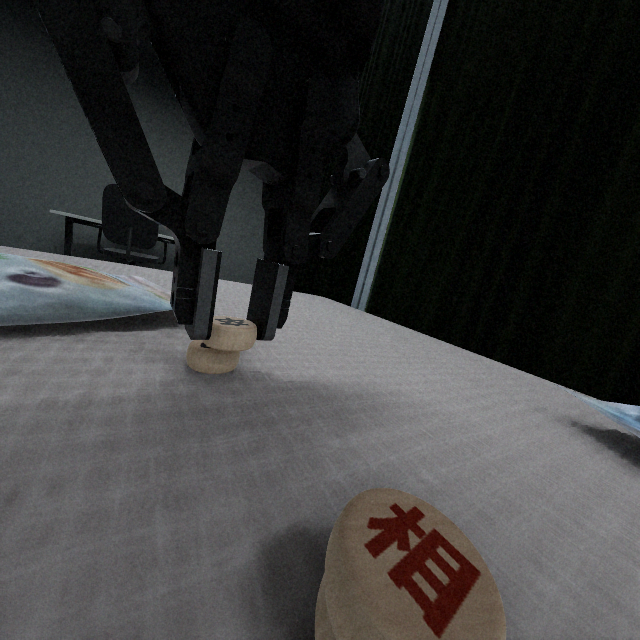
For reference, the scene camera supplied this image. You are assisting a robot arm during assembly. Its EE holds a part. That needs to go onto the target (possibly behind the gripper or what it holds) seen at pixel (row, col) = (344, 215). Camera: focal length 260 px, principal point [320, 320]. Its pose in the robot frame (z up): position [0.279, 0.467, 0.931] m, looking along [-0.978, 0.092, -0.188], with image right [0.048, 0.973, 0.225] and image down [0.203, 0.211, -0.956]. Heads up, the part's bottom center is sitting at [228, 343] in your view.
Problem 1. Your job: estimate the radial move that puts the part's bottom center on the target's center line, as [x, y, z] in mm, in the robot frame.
[-5.5, -7.3, 0.0]
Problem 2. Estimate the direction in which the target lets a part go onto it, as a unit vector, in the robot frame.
[0.00, 0.00, -1.00]
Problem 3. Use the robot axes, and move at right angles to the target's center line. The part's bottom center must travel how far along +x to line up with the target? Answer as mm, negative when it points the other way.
-6
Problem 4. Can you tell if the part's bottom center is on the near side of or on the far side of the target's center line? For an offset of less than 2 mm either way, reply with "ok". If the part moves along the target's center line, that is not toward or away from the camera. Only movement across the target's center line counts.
Near side
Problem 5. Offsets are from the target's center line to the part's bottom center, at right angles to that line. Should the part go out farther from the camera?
Yes
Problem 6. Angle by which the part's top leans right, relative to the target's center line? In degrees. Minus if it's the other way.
-1
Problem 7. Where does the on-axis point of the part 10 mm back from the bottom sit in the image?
[231, 323]
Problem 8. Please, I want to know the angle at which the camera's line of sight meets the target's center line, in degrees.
70
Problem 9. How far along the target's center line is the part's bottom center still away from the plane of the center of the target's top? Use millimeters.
4 mm
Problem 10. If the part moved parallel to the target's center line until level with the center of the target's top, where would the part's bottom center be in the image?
[227, 351]
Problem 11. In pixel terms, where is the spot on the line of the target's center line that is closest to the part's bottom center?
[216, 337]
